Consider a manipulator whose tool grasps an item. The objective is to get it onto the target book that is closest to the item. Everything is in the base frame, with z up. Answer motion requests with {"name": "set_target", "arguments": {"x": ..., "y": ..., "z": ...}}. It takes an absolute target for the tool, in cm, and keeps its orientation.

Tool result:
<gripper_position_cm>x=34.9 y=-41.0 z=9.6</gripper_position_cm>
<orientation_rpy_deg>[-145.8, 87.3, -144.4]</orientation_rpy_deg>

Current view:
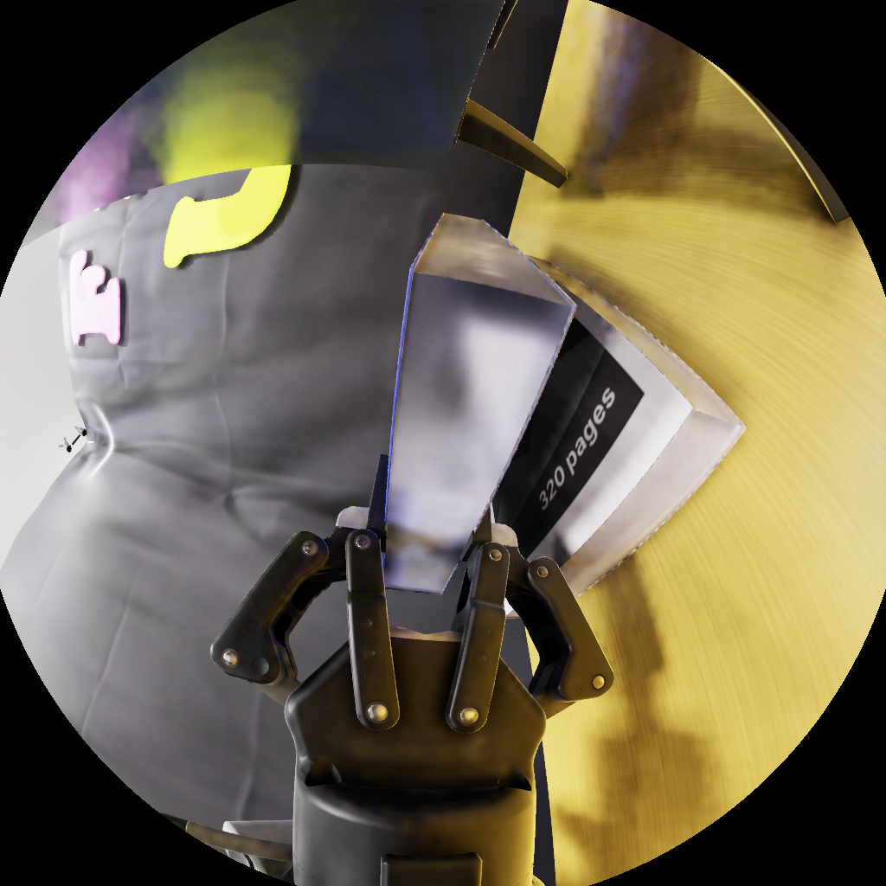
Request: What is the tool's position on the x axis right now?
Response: 34.9 cm
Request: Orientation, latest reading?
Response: [-145.8, 87.3, -144.4]
